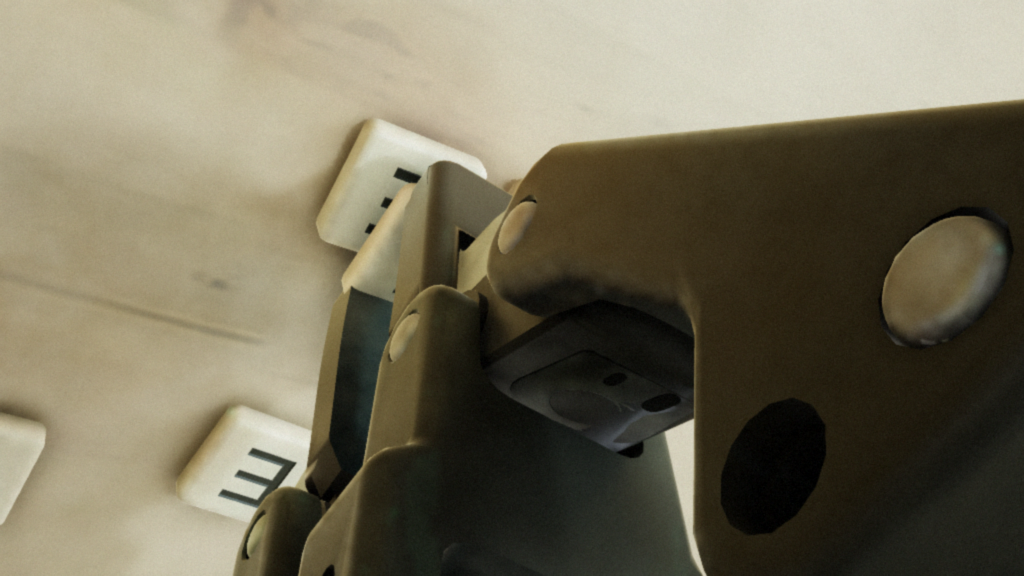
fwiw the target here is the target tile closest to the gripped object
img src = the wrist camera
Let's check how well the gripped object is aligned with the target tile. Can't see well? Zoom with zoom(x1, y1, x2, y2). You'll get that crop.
zoom(310, 10, 680, 380)
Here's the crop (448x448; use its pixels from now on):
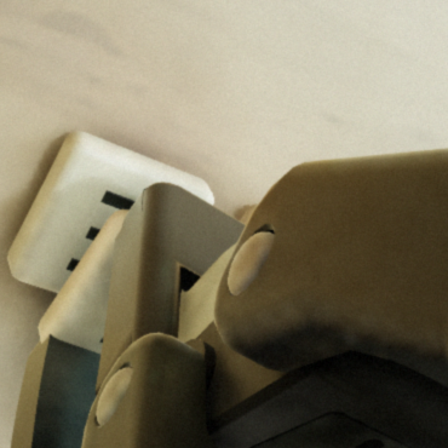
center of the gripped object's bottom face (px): (145, 295)
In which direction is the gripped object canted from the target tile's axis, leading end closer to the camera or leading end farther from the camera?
closer
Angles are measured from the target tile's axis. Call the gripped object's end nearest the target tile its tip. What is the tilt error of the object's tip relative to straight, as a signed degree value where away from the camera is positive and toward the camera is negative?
-6°
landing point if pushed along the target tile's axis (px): (132, 262)
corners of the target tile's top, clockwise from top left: (77, 140), (222, 198), (148, 326), (6, 280)
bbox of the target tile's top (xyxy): [6, 140, 222, 326]
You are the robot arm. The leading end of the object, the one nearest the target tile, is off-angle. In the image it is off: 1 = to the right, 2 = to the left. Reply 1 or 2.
1
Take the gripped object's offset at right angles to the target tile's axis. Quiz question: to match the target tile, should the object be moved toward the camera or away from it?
Toward it
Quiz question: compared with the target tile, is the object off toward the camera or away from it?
Away from it
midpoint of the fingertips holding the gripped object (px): (162, 311)
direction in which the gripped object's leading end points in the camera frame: [-0.24, -0.64, 0.73]
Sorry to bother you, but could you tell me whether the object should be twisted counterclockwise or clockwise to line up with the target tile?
Counterclockwise
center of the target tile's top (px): (115, 238)
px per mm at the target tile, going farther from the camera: 7.3
